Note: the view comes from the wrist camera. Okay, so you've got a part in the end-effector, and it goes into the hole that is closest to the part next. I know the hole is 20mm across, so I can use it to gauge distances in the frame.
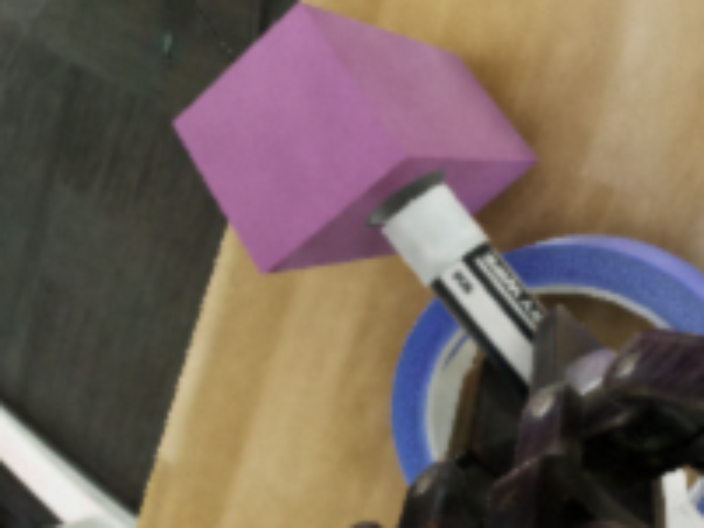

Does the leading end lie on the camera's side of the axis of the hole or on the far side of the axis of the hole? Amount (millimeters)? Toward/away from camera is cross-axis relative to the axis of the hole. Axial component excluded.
Hard to tell from this view: somewhere between 10.0 mm to the camera's side and 5.0 mm to the far side. A closer look or another angle would help.

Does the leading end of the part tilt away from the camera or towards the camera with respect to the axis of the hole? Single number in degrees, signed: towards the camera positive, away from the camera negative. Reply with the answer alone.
5

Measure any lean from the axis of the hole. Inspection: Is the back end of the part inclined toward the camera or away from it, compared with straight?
The back end is inclined 5° away from the camera.

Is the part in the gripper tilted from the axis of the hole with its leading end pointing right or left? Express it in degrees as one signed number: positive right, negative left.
-3

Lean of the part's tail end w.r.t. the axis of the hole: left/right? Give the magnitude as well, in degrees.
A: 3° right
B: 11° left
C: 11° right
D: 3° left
A
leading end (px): (413, 207)
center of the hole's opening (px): (406, 199)
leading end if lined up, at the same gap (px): (412, 207)
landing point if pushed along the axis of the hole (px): (407, 198)
